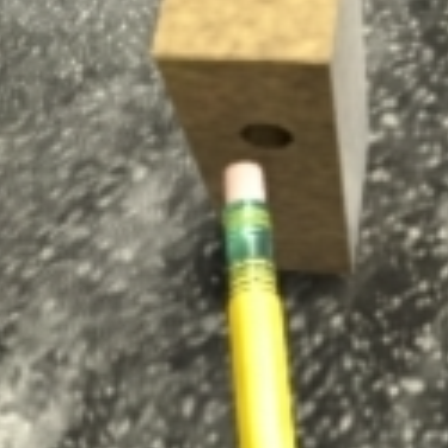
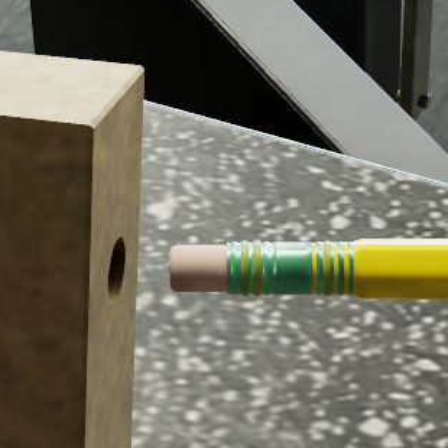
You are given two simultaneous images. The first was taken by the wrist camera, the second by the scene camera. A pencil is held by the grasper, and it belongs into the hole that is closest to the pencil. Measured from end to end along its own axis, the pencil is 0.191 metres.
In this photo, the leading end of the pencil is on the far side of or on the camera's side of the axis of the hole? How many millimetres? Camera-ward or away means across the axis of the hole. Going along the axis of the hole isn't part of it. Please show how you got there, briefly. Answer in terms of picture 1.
Picture 1: leading end at (242, 170), hole at (266, 136)
Picture 2: leading end at (170, 268), hole at (116, 270)
Let g be the gap along the axis, d the offset away from picture 1's camera, and s the offset to the right in picture 1
s ≈ -3.0 mm
In picture 1 it looks 6.2 mm out along the axis: 0.89 g + 0.46 d = 6.2
In picture 2 it looks -1.1 mm across the axis (down is positive): 0.98 d - 0.21 s = -1.1
Solving: g = 7.9 mm, d = -1.8 mm
Answer: camera's side, 1.8 mm
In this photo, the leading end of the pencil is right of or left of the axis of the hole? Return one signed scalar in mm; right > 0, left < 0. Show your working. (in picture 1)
Leading end at (242, 170), hole at (266, 136)
Gap along the axis ≈ 7.9 mm
Pushed straight in, it lands at (248, 129)
Its miss has a component of 18.3 px left
Scale that way ≈ 6.04 px/mm
Offset = 18.3 / 6.04 = 3.0 mm
Answer: -3.0
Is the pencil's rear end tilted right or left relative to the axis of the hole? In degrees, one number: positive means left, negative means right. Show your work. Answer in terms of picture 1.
Leading end at (242, 170)
30 mm back along its center line: (257, 335)
If it were straight, that would be at (218, 340)
The difference has a component of 37.9 px right
At about 6.47 px/mm, that's 37.9 / 6.47 = 5.9 mm
Its rear end leans asin(5.9 / 30) = 11° that way, so its leading end points left
Answer: -11
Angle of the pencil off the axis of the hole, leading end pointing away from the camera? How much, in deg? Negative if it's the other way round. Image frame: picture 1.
5
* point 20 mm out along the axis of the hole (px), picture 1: (250, 242)
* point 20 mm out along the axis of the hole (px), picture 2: (263, 289)
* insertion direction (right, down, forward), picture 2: [-0.94, -0.11, 0.32]
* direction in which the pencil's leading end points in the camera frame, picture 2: [-0.99, 0.01, 0.14]
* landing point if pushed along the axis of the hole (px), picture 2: (112, 261)
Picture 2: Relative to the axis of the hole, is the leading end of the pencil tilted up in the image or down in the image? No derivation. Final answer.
down
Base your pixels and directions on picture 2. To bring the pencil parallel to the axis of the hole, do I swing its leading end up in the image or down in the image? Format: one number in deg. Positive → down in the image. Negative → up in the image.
-7
